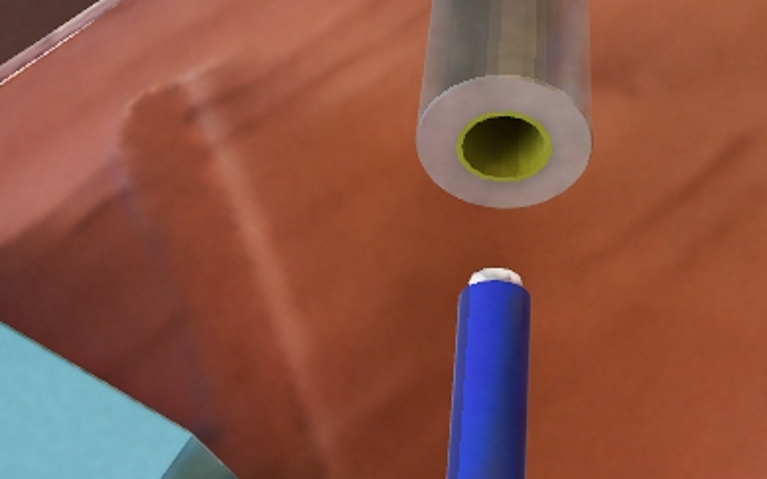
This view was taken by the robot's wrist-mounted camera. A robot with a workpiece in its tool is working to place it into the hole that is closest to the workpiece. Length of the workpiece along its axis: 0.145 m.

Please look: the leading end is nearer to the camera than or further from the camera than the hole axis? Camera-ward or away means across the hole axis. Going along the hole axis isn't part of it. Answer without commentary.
nearer
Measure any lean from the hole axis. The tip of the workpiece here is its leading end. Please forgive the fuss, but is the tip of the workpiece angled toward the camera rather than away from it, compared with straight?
Yes
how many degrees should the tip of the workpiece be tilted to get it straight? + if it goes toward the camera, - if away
-9.8°
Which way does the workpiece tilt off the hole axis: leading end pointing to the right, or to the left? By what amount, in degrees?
right, 0.7°
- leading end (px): [496, 280]
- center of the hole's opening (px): [503, 148]
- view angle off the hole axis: 43.1°
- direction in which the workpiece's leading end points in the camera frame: [0.08, -0.89, 0.45]
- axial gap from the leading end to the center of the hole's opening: 33 mm
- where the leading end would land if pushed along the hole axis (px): [504, 110]
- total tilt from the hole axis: 9.8°
